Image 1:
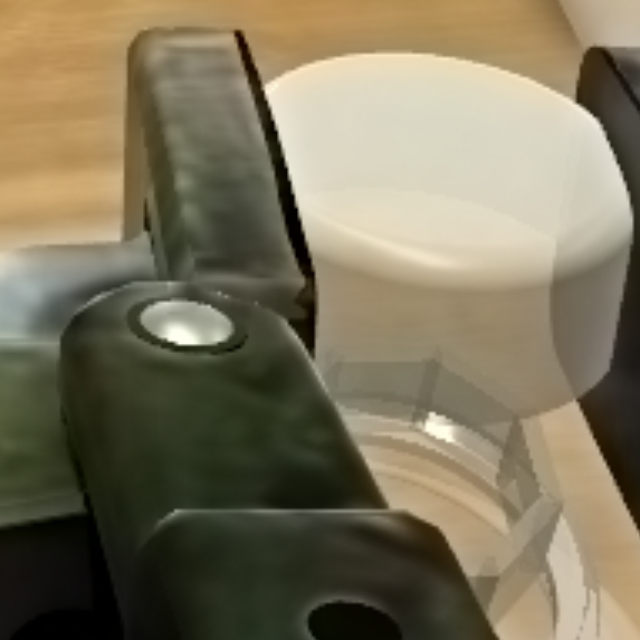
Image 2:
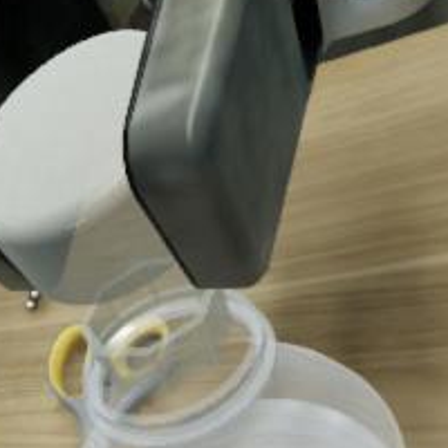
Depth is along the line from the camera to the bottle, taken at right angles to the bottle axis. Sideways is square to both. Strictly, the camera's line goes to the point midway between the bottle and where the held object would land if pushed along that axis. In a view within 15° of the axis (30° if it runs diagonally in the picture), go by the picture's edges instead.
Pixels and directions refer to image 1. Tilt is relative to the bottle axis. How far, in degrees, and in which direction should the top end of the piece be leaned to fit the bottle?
5° to the right
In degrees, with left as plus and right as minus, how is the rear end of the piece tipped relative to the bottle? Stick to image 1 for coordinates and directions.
+5°
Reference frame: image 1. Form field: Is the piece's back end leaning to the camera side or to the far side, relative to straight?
The back end leans 13° to the far side.
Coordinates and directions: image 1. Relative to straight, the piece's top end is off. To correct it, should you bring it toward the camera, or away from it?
toward
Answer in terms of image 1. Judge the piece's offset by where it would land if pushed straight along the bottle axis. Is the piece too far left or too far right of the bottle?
left
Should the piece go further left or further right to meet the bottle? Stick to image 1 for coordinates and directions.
right
